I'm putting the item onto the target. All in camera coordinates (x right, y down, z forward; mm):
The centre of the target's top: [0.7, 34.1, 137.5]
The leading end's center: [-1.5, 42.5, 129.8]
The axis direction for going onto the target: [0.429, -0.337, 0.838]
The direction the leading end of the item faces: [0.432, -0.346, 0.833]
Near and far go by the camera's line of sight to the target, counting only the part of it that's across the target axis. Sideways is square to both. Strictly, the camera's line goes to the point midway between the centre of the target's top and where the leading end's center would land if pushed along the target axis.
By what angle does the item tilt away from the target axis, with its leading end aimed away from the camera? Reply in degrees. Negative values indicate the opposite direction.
-1
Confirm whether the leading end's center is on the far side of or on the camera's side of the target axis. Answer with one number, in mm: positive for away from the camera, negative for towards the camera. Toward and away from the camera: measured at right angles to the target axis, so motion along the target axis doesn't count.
3
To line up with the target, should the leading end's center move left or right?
Left
